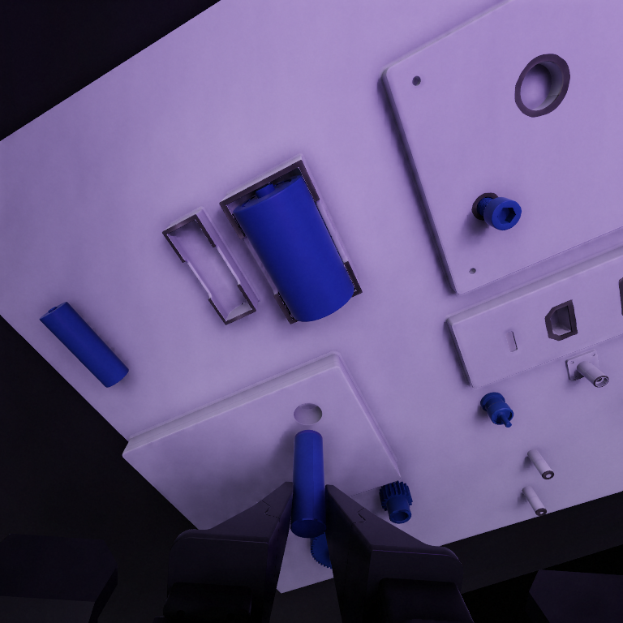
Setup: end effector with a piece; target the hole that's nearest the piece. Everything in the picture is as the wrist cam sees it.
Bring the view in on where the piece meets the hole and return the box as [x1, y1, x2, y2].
[200, 360, 380, 540]
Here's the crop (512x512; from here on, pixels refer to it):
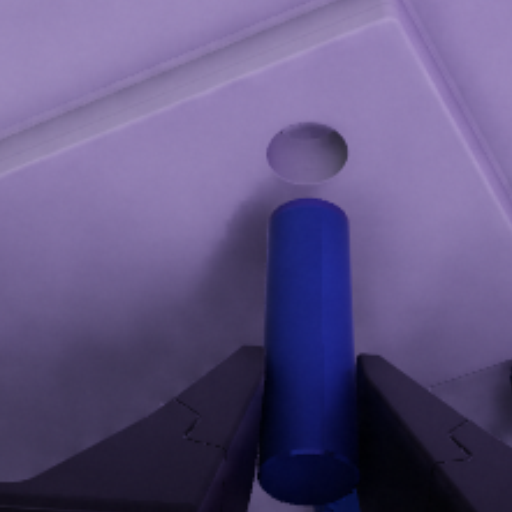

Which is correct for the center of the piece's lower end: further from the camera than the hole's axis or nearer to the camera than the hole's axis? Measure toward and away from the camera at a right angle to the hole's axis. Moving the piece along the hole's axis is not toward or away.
Further

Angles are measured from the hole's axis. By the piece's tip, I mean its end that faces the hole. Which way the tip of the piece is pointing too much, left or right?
It points too much to the right.

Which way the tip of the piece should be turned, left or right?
It should be turned to the left.

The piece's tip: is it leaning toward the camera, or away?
toward

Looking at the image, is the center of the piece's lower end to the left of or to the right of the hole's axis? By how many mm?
0.2 mm left
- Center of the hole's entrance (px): [307, 154]
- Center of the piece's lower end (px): [308, 223]
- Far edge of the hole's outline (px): [308, 184]
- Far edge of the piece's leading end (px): [309, 250]
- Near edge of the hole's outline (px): [306, 123]
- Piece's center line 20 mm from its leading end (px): [308, 314]
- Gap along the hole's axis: 16.1 mm
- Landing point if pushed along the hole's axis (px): [306, 164]
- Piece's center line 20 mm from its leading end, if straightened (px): [311, 309]
